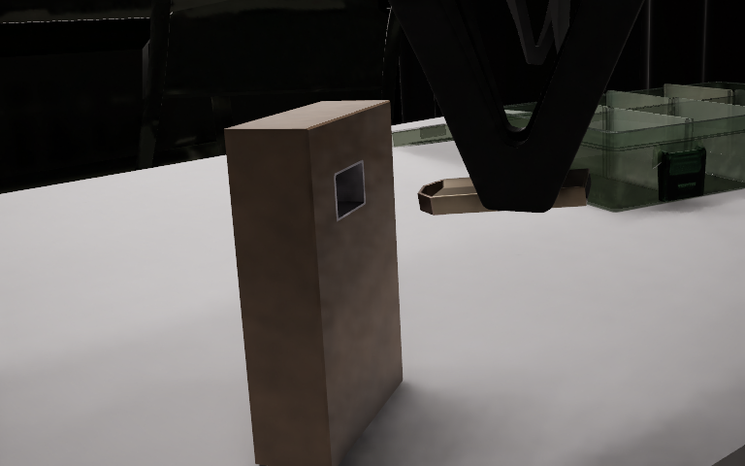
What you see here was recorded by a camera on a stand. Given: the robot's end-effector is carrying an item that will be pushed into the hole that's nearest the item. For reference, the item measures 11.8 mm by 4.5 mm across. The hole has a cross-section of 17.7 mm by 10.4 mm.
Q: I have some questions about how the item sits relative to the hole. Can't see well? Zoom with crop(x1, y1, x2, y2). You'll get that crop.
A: crop(250, 20, 670, 440)
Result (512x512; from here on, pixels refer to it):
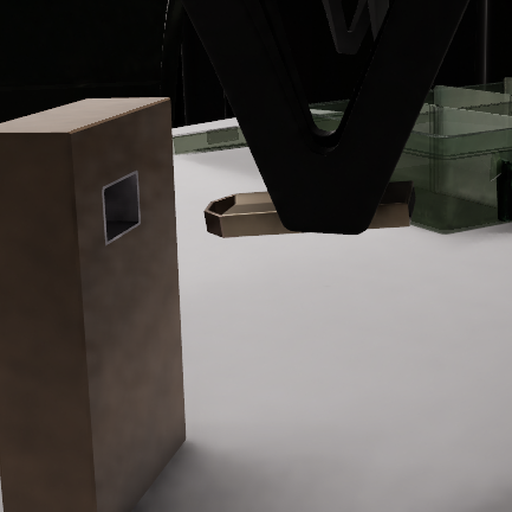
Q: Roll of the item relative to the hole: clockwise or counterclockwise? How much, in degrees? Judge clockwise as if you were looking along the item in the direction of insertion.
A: counterclockwise, 9°
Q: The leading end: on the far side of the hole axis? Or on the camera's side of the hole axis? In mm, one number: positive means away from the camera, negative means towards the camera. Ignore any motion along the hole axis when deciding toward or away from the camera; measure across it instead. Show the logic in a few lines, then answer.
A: Leading end at (208, 216), hole at (122, 206)
Gap along the axis ≈ 19.6 mm
Pushed straight in, it lands at (112, 214)
Its miss has a component of 9.7 px towards the camera
Scale that way ≈ 1.88 px/mm
Offset = 9.7 / 1.88 = 5.2 mm
Final answer: -5.2
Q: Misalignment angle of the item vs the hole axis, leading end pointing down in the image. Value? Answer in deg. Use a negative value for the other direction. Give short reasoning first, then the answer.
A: Leading end at (208, 216)
30 mm back along its center line: (369, 206)
If it were straight, that would be at (369, 220)
The difference has a component of 14.6 px up in the image
At about 5.61 px/mm, that's 14.6 / 5.61 = 2.6 mm
Its rear end leans asin(2.6 / 30) = 5° that way, so its leading end points down in the image
Final answer: 5
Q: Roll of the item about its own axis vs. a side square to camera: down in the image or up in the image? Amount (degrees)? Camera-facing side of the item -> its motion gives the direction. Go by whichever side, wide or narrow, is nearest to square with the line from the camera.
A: down, 21°
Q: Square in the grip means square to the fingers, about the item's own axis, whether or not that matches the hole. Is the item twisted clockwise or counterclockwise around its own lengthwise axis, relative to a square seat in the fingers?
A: counterclockwise
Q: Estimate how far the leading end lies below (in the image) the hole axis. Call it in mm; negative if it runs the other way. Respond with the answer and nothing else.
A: 1.6
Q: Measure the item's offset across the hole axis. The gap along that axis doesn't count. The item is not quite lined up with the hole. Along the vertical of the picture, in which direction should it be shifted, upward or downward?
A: Upward
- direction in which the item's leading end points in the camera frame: [-0.93, 0.05, 0.35]
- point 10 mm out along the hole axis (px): (169, 207)
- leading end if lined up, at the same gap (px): (216, 208)
